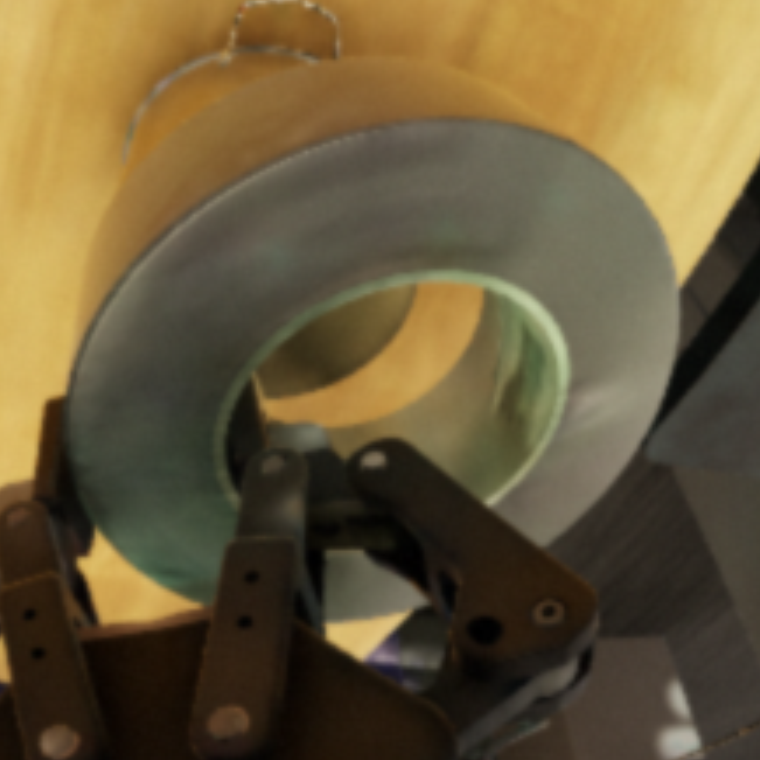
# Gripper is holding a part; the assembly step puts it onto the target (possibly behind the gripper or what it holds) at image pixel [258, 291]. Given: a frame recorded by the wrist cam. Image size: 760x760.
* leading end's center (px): (350, 318)
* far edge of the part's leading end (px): (360, 500)
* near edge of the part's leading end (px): (328, 58)
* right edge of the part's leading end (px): (589, 266)
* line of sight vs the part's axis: 36°
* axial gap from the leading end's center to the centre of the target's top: 16.2 mm
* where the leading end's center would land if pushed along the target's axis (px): (344, 281)
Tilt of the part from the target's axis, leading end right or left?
left
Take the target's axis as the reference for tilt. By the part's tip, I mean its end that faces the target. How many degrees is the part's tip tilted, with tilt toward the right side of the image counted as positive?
-8°
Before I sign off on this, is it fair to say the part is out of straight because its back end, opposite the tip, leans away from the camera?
No
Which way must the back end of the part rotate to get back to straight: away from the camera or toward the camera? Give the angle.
Away from the camera, 6°
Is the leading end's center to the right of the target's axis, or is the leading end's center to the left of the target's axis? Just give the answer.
right
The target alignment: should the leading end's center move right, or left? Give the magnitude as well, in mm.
left, 23.9 mm
